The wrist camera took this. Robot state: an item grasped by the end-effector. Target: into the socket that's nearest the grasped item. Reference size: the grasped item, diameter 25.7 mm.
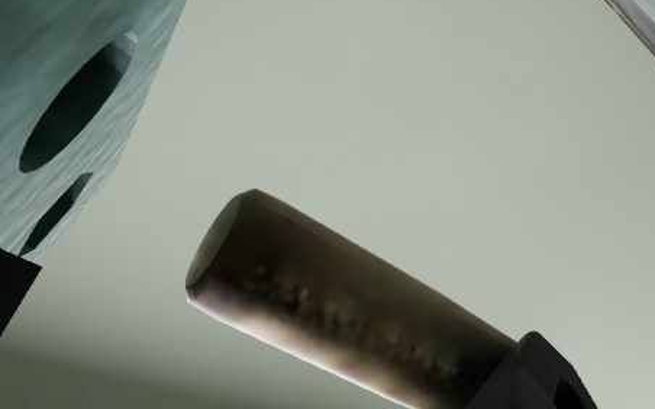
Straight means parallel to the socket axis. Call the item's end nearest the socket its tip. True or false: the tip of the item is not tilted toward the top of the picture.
True

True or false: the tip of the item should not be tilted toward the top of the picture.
False

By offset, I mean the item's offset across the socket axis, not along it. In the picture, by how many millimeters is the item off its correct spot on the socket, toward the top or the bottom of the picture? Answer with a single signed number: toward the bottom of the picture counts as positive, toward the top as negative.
+7.7 mm

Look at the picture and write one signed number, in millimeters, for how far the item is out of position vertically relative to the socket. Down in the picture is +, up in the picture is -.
+7.7 mm

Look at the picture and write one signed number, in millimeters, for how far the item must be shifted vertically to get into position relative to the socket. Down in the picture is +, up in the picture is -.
-7.7 mm

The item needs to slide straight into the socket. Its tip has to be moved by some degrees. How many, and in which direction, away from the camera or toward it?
6 degrees, away from the camera.

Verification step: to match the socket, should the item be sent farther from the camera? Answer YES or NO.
YES

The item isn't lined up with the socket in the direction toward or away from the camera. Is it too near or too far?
Too near
